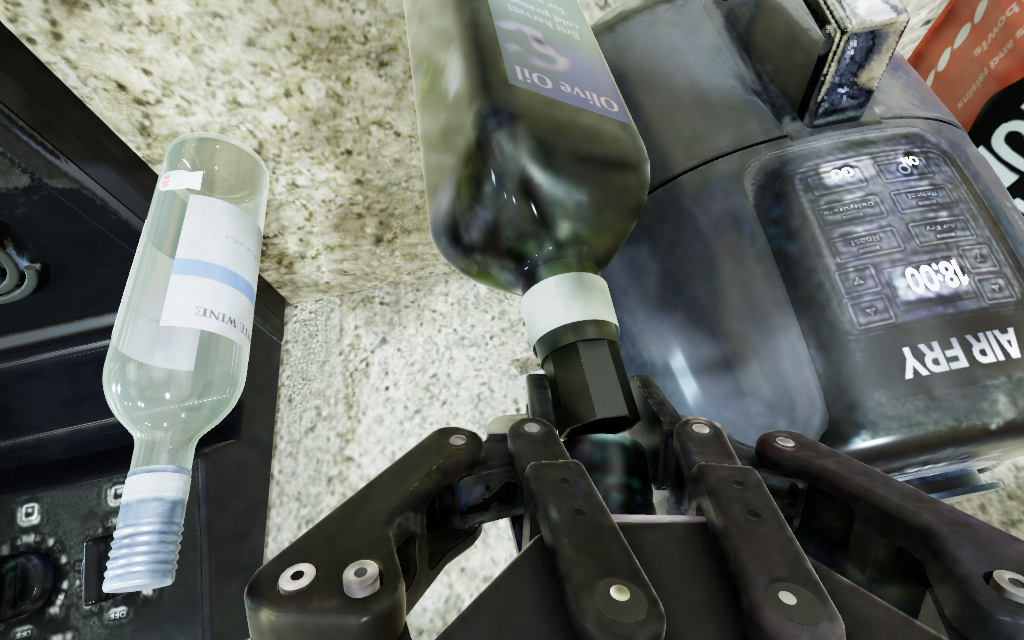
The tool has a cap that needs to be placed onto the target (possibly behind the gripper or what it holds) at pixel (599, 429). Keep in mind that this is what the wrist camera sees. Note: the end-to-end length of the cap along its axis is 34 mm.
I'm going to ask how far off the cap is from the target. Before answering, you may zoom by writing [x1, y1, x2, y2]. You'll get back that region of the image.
[500, 350, 670, 520]
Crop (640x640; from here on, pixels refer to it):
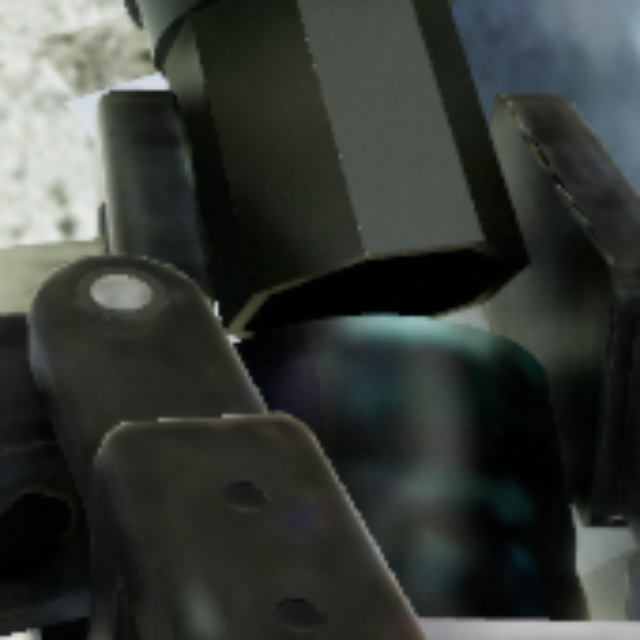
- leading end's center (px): (359, 400)
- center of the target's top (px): (374, 299)
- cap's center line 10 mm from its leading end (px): (372, 519)
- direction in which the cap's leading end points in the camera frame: [0.01, -0.76, 0.65]
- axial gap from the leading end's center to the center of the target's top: 6.8 mm
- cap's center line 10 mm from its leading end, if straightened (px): (390, 523)
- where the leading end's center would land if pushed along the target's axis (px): (338, 321)
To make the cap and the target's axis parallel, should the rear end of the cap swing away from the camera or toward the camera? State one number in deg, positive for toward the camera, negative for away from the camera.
-12
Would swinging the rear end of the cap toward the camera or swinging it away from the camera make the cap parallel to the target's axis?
away
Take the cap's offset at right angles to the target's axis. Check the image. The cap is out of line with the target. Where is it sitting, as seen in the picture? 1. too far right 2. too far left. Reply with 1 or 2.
2
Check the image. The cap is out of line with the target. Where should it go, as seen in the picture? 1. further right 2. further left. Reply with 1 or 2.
1
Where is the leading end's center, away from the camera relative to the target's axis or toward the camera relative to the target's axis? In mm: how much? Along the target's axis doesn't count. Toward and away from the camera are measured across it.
4.4 mm away
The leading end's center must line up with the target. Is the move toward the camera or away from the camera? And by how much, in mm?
4.4 mm toward
